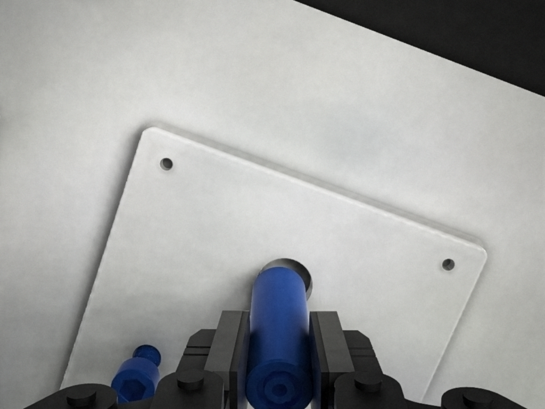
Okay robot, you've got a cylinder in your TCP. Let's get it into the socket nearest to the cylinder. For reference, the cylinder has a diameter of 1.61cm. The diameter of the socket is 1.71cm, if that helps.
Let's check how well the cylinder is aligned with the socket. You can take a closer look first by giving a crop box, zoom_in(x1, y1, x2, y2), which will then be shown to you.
zoom_in(190, 209, 390, 409)
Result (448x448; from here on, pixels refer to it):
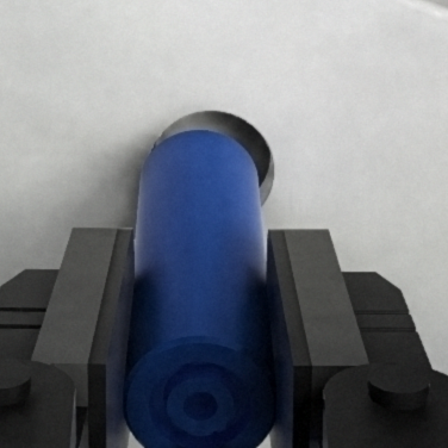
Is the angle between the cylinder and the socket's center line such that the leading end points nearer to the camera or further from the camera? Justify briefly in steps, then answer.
Leading end at [199, 181]
30 mm back along its center line: [199, 302]
If it were straight, that would be at [200, 271]
The difference has a component of 31.9 px further from the camera
At about 8.11 px/mm, that's 31.9 / 8.11 = 3.9 mm
Its rear end leans asin(3.9 / 30) = 7° that way, so its leading end points nearer to the camera
Answer: Nearer
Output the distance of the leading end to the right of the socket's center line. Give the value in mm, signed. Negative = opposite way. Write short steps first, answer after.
Leading end at [199, 181], socket at [210, 171]
Gap along the axis ≈ 1.5 mm
Pushed straight in, it lands at [199, 178]
Its miss has a component of 11.9 px to the left
Scale that way ≈ 7.27 px/mm
Offset = 11.9 / 7.27 = 1.6 mm
Answer: -1.6
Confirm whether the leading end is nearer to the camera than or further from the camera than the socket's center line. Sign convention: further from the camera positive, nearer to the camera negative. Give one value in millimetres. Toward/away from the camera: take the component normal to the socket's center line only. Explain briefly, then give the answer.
Leading end at [199, 181], socket at [210, 171]
Gap along the axis ≈ 1.5 mm
Pushed straight in, it lands at [199, 178]
Its miss has a component of 5.9 px further from the camera
Scale that way ≈ 6.91 px/mm
Offset = 5.9 / 6.91 = 0.9 mm
Answer: 0.9
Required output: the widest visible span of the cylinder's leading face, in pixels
118 px
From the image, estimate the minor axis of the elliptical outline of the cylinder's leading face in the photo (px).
105 px
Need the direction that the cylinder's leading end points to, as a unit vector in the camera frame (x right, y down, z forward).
[0.01, -0.33, 0.94]
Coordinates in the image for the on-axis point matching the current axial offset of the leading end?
[210, 175]
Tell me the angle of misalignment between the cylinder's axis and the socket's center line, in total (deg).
8°
